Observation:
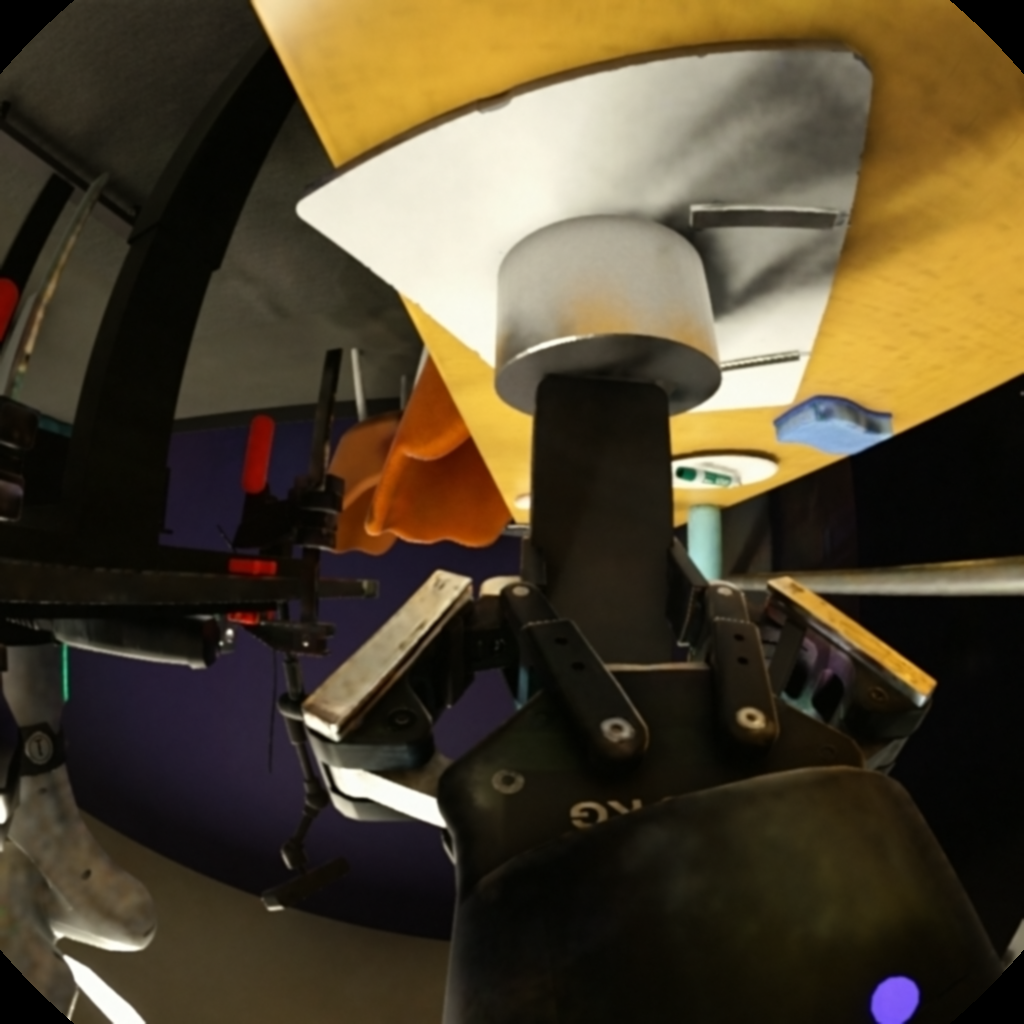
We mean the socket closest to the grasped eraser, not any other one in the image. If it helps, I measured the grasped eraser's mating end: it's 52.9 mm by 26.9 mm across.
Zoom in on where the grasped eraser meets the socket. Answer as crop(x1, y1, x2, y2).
crop(360, 270, 790, 700)
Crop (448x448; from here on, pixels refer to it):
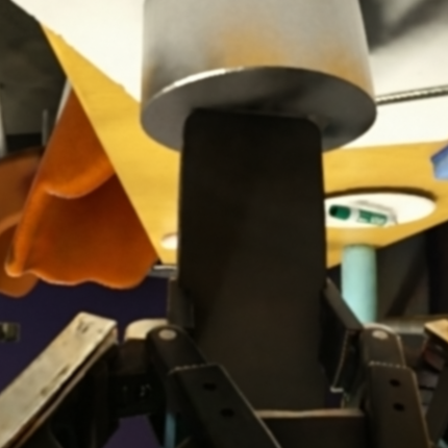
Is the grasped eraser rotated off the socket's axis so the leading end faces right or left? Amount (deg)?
Right, 1°
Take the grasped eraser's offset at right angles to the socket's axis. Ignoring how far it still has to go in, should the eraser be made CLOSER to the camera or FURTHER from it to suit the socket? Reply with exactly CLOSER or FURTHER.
FURTHER
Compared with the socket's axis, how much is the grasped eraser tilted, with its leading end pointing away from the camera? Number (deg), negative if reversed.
+2
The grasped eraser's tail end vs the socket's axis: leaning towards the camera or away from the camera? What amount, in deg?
Towards, 2°
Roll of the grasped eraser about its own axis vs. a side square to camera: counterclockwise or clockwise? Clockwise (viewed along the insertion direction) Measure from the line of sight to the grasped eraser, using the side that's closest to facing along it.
Clockwise
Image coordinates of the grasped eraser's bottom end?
x=247, y=126
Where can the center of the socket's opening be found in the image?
x=259, y=125
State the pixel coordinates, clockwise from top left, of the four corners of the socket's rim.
x=194, y=107, x=335, y=116, x=311, y=142, x=187, y=135
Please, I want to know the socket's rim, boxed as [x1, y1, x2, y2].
[187, 107, 335, 142]
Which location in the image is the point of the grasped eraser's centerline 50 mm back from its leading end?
x=249, y=253
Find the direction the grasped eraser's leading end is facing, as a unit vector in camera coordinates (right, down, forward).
[0.04, -0.98, 0.17]
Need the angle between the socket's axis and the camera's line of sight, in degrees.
67°
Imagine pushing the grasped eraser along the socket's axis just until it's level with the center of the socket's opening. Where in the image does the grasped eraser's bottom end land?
x=247, y=122
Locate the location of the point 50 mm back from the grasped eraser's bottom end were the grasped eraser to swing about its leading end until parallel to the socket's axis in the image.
x=251, y=254
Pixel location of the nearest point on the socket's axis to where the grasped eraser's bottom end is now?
x=259, y=130
